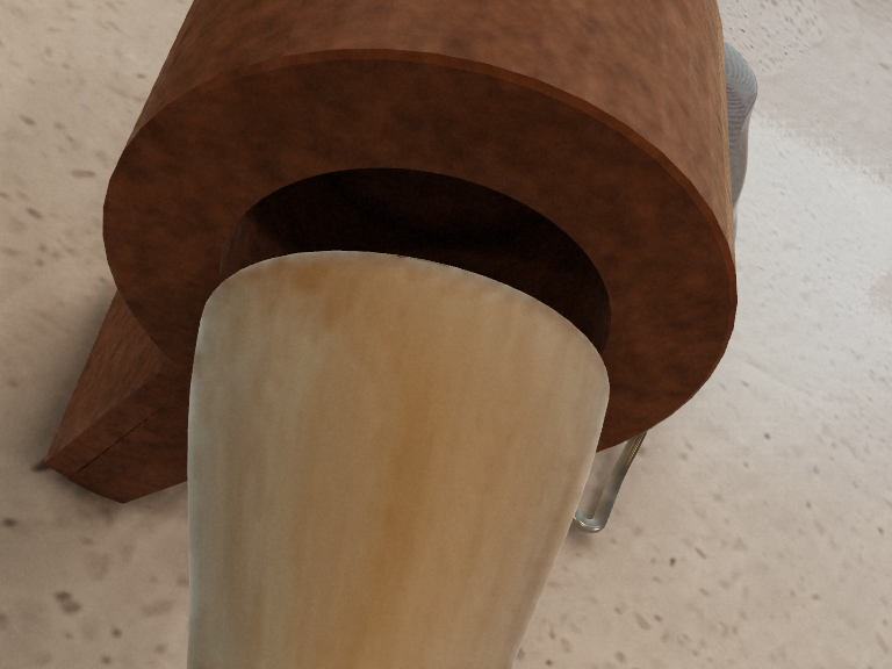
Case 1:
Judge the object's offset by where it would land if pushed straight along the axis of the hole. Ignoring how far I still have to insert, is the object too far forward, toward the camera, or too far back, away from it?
It's too far forward.
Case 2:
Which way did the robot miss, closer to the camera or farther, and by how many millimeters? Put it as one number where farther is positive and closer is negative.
-3.7 mm
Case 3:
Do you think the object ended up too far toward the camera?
Yes
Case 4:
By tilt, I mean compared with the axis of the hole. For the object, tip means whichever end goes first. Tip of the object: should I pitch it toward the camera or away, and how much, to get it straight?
Away, 12°
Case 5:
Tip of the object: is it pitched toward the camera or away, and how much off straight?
Toward, 12°
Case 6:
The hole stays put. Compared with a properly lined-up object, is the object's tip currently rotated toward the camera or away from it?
The tip is rotated 12° toward the camera.
